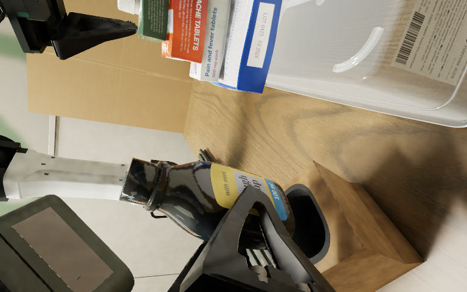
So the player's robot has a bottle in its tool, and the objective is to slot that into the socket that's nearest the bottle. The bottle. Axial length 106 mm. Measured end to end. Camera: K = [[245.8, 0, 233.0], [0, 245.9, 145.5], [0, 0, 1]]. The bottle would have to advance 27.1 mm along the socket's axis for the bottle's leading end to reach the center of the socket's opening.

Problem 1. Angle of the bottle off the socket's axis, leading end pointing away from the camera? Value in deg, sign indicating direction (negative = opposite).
-5
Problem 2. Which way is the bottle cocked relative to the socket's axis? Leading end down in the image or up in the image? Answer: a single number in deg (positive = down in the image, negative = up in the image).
-7
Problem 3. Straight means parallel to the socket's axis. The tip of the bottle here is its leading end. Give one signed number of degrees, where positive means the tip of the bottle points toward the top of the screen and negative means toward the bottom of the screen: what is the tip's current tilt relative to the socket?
7
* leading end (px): (277, 214)
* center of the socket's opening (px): (300, 220)
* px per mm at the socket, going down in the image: 1.3
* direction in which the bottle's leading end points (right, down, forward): [0.86, 0.30, 0.42]
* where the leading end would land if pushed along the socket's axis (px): (301, 224)
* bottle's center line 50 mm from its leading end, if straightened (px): (222, 191)
